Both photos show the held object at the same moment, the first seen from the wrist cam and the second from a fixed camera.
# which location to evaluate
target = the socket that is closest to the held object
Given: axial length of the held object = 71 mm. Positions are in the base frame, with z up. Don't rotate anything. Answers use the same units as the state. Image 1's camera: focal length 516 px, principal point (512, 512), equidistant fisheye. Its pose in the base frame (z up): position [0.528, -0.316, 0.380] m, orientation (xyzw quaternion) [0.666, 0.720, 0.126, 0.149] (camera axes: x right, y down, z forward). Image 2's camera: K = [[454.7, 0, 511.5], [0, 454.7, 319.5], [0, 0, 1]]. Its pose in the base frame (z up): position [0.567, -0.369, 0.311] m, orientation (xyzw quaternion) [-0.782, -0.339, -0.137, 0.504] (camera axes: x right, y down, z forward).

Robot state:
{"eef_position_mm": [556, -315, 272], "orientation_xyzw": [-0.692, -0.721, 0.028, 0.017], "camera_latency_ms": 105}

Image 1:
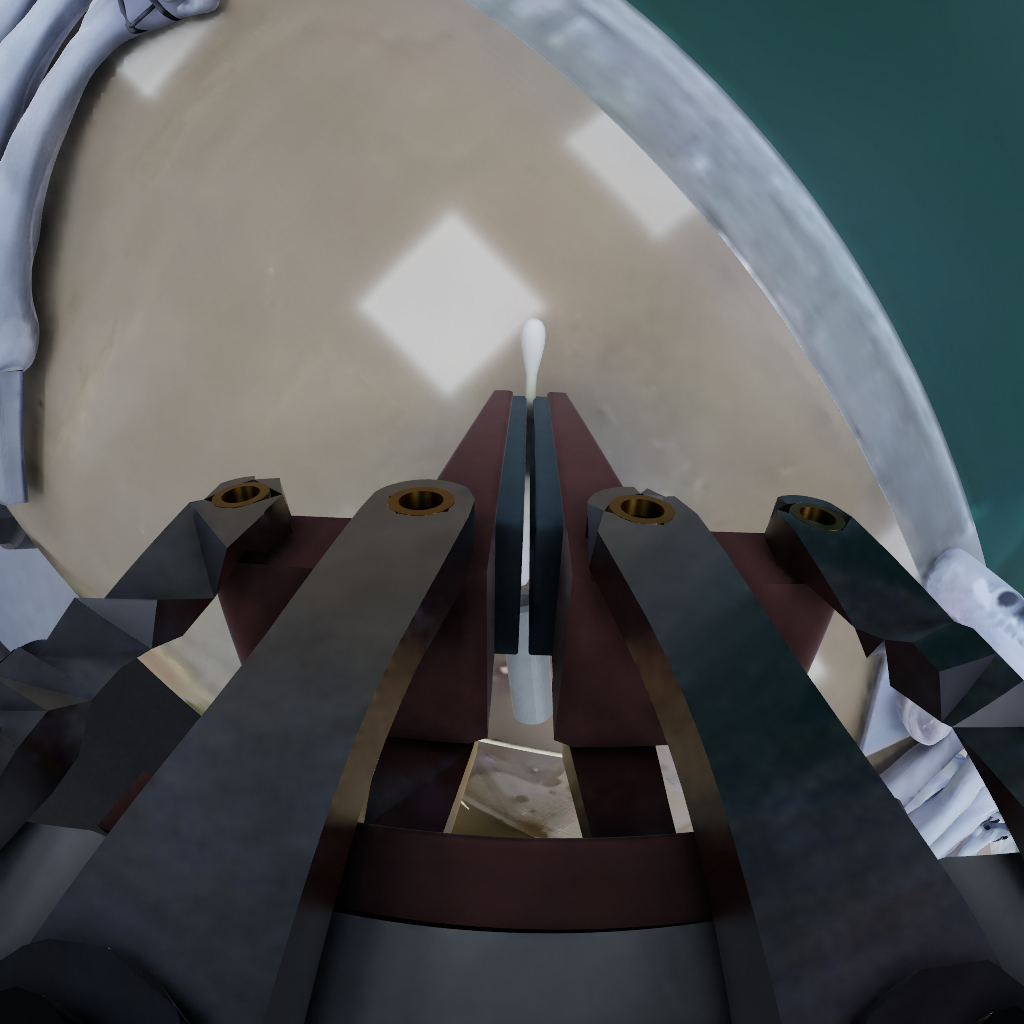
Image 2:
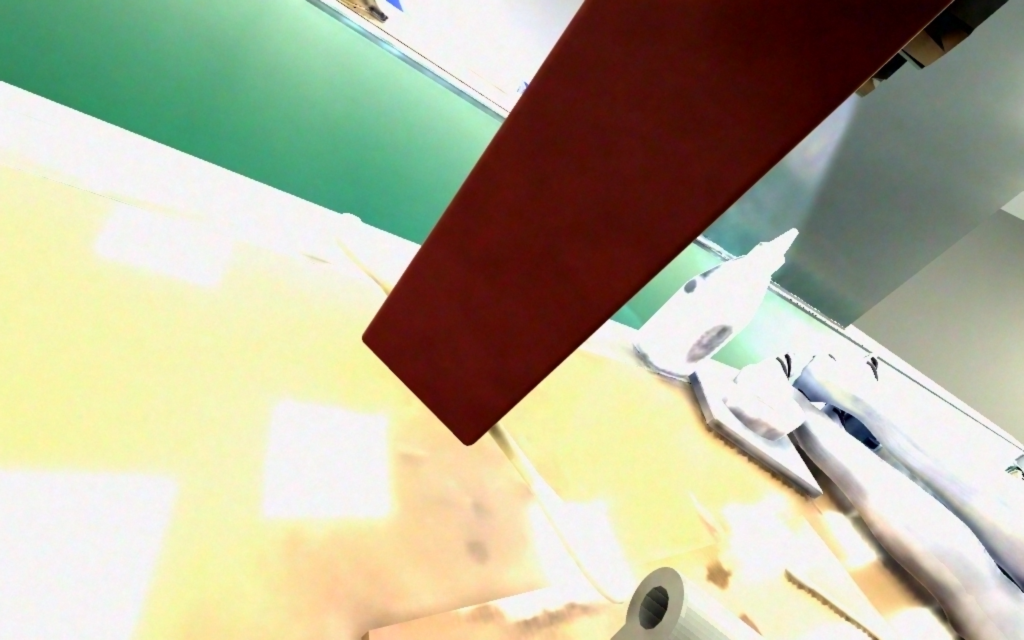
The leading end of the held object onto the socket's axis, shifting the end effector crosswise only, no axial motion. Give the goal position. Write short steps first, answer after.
Now at [556, -315, 272]
Move by [0, 0, 3]
x: 556 + 0 = 556
y: -315 + 0 = -315
z: 272 + 3 = 275
=> [556, -315, 275]
